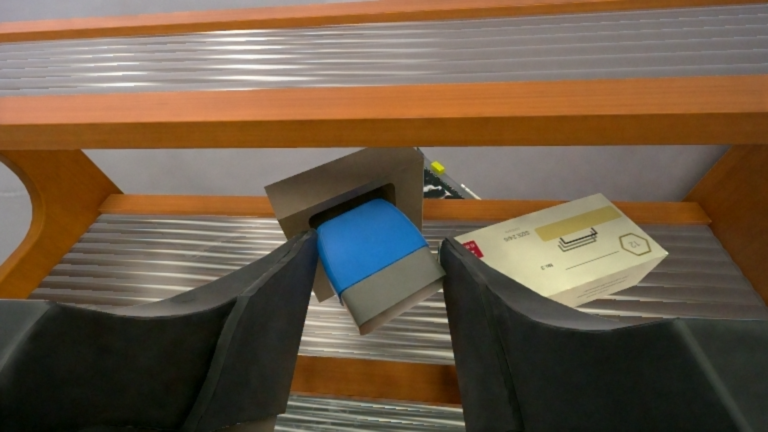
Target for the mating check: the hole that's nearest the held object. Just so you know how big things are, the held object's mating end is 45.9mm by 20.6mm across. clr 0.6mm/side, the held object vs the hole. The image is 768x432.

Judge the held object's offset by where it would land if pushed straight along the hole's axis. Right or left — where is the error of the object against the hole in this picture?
Left
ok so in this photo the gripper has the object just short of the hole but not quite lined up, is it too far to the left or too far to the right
too far to the left
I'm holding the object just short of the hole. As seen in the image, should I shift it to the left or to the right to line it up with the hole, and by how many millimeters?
To the right, 3.9 mm
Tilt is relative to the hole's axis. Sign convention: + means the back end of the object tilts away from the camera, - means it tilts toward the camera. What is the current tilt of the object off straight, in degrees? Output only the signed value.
+9
